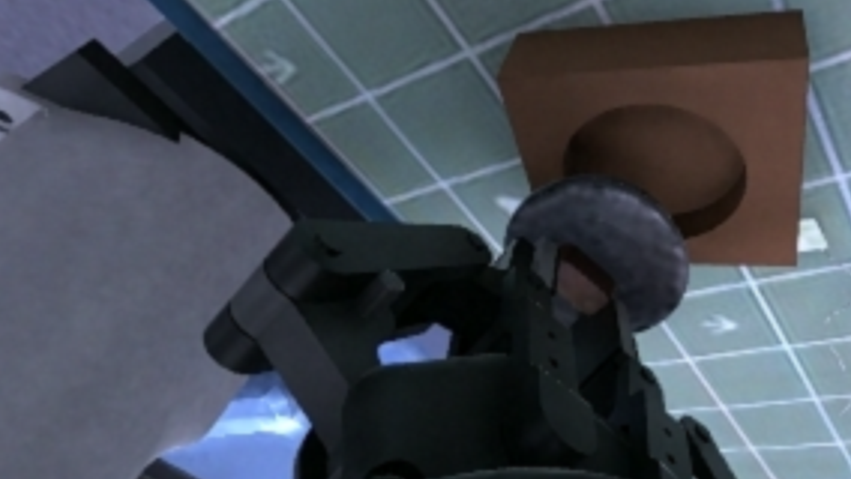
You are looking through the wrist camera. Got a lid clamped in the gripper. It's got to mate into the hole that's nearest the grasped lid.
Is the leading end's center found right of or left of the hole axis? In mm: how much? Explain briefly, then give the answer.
Leading end at [601, 241], hole at [651, 179]
Gap along the axis ≈ 15.4 mm
Pushed straight in, it lands at [608, 209]
Its miss has a component of 37.8 px left
Scale that way ≈ 2.95 px/mm
Offset = 37.8 / 2.95 = 12.8 mm
Answer: Left, 12.8 mm
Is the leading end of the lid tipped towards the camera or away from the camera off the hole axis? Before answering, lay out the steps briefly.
If it were straight, the lid would be seen about 49° from end-on
It's seen about 37° from end-on
Its back end leans 49 - 37 = 12° towards the camera, so its leading end points away from the camera
Answer: Away
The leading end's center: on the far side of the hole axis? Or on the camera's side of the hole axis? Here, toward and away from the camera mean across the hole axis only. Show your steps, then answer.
Leading end at [601, 241], hole at [651, 179]
Gap along the axis ≈ 15.4 mm
Pushed straight in, it lands at [608, 209]
Its miss has a component of 37.3 px away from the camera
Scale that way ≈ 2.1 px/mm
Offset = 37.3 / 2.1 = 17.8 mm
Answer: Far side
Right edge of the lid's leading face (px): [678, 259]
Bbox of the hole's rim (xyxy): [562, 103, 747, 241]
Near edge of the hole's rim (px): [666, 105]
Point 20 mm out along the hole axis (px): [645, 222]
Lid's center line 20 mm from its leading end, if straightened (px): [591, 289]
